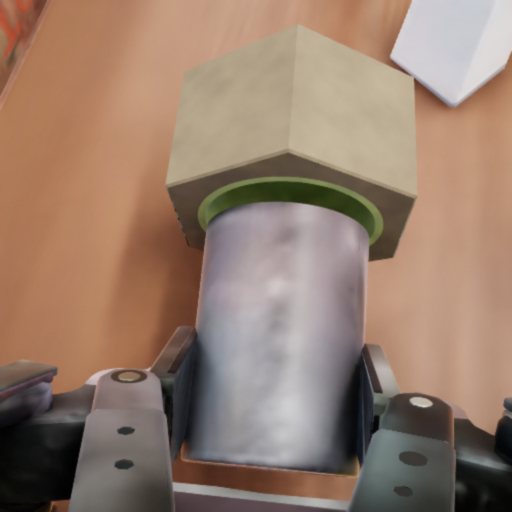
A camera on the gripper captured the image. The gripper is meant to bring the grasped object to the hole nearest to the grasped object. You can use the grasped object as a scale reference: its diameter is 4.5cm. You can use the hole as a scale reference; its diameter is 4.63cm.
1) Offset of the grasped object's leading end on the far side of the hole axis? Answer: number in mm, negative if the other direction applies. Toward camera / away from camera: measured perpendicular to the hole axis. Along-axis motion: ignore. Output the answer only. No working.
3.4

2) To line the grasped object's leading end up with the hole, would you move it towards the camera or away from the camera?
Towards

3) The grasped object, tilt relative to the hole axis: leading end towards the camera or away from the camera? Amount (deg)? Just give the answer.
3° towards

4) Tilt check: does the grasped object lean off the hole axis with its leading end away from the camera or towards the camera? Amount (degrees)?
3° towards

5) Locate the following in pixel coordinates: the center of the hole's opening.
(289, 225)

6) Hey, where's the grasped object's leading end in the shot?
(287, 237)

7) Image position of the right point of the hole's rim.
(374, 231)

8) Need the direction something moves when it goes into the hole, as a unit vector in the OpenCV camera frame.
[0.08, -0.91, 0.41]

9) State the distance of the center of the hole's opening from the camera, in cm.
16.3 cm

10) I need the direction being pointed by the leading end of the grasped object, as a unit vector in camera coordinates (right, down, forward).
[0.09, -0.93, 0.35]

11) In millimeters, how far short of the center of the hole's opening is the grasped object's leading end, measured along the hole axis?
1.9 mm

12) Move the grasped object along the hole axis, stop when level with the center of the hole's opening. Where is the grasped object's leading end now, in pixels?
(287, 231)
